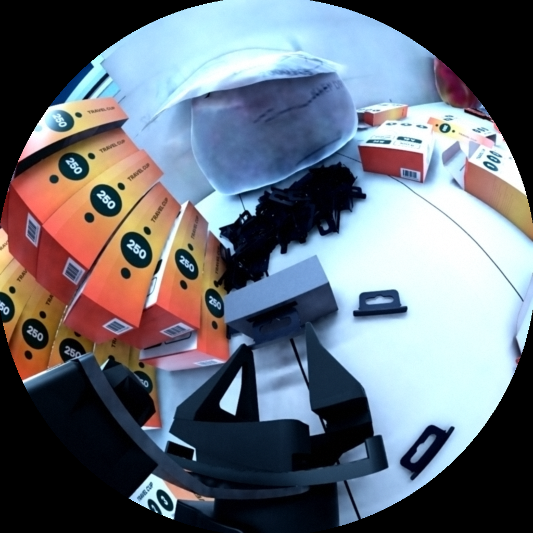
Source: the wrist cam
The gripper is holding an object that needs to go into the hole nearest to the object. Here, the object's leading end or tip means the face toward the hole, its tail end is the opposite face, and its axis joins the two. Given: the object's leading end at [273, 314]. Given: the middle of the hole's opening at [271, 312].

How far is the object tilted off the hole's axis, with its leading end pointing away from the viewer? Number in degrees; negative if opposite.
0
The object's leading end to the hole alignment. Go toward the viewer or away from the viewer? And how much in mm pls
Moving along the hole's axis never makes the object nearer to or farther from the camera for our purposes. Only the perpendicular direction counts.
1.8 mm toward
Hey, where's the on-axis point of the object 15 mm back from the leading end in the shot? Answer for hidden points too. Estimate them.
[276, 330]
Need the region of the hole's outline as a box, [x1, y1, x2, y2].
[245, 300, 298, 322]
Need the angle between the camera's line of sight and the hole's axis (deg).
61
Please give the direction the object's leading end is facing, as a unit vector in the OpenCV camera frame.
[-0.14, -0.71, 0.69]
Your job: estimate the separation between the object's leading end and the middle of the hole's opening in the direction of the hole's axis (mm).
1.0
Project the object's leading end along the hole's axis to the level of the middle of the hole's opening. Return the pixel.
[273, 313]
